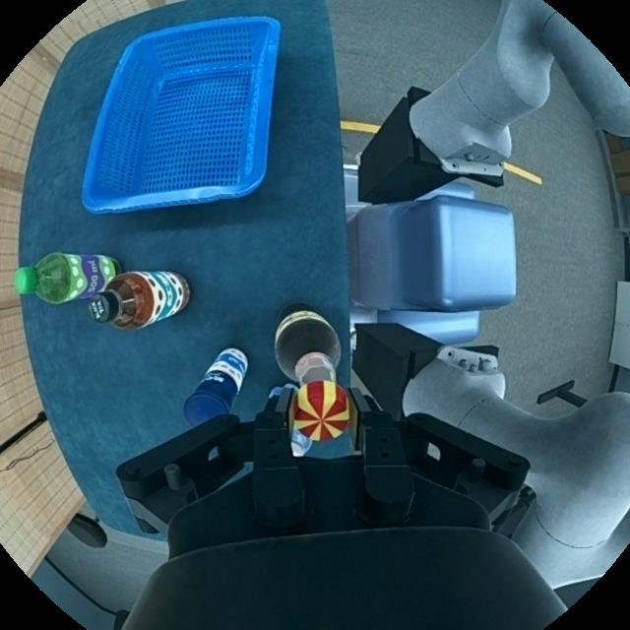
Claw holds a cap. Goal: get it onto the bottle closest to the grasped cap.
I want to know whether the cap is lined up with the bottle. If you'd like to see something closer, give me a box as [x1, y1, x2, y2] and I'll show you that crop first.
[270, 340, 380, 450]
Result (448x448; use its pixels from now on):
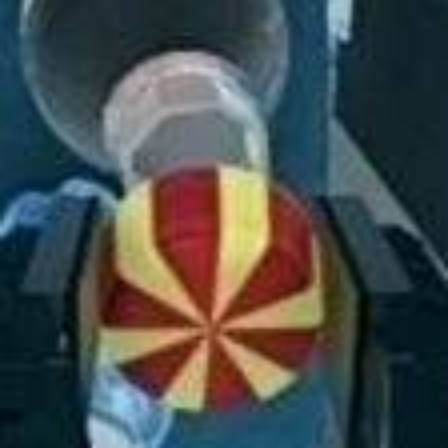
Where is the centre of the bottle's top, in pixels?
(197, 170)
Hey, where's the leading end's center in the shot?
(207, 261)
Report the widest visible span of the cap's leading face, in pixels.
219 px
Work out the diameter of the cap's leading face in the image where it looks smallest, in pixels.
186 px
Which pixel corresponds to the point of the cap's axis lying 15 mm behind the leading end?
(210, 316)
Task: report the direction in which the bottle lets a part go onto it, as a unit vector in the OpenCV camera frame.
[-0.12, -0.15, 0.98]
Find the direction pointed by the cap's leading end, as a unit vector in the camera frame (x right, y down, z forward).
[-0.01, -0.19, 0.98]
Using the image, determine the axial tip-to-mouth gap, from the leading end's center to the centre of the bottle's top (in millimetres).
28.8 mm
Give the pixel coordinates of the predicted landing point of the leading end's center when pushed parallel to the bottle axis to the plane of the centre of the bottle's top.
(184, 183)
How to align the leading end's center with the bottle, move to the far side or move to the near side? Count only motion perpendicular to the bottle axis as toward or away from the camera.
near side
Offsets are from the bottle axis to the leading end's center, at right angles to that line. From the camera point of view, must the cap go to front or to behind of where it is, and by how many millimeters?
To front, 1.6 mm
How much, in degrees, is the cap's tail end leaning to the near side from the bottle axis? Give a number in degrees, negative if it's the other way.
-0.1
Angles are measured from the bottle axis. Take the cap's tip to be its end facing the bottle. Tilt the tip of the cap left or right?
Left
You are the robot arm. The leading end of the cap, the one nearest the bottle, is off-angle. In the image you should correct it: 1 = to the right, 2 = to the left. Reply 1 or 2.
2
